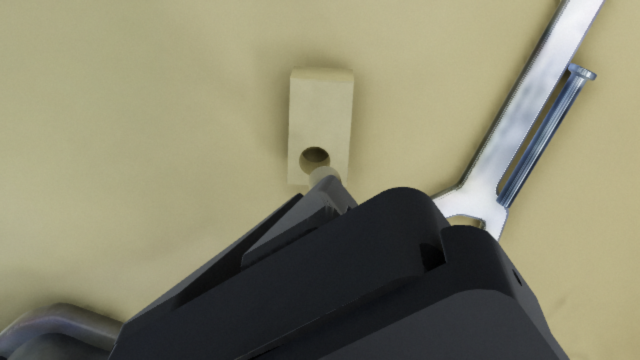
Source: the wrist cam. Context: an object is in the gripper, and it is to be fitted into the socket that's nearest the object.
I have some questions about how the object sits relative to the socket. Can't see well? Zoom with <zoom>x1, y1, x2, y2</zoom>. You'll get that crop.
<zoom>270, 120, 370, 220</zoom>
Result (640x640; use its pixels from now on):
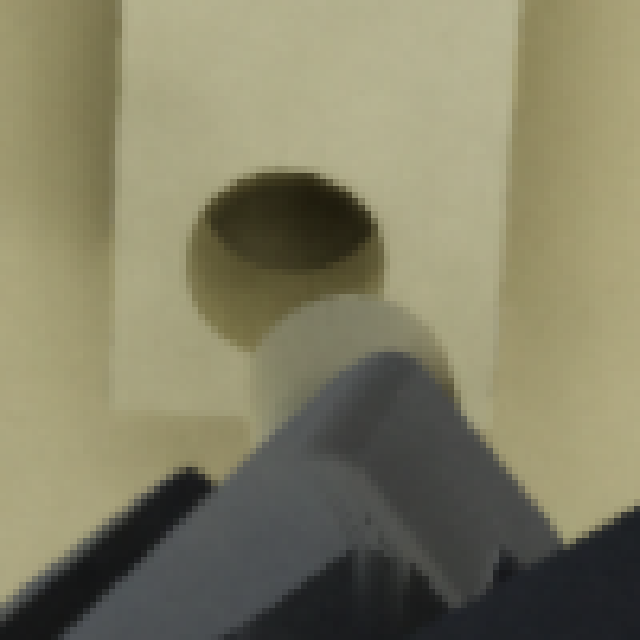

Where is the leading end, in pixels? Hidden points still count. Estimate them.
(347, 386)

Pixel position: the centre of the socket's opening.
(285, 265)

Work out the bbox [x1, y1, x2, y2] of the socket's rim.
[185, 170, 386, 358]

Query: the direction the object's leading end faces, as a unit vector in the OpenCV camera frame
[-0.08, -0.44, 0.89]

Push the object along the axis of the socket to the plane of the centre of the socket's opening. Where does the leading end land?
(352, 266)
